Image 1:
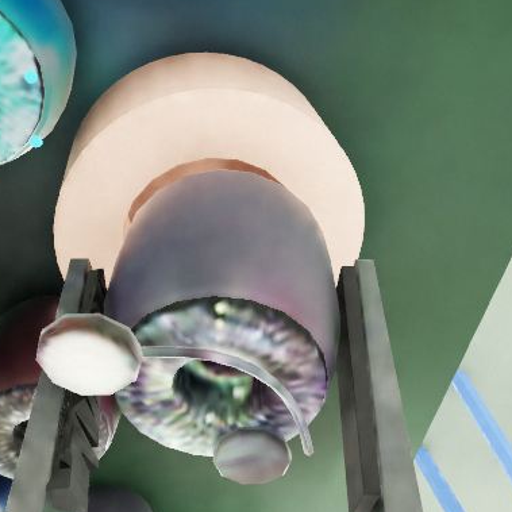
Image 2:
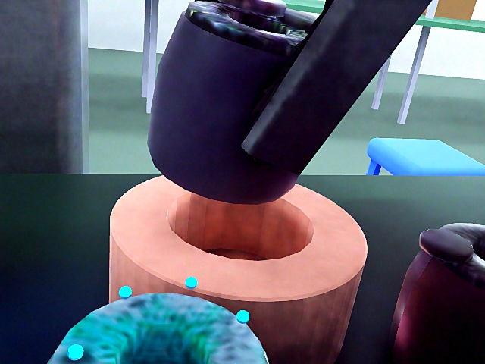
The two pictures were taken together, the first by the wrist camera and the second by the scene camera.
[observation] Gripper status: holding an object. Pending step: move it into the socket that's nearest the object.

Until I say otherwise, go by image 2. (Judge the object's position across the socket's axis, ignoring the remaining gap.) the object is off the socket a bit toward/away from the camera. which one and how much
toward, 4 mm
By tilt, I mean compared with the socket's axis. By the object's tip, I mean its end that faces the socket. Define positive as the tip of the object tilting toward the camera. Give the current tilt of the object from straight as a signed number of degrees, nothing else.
-5
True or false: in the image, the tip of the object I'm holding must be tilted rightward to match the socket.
True
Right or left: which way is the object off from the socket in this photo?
It's off to the left.
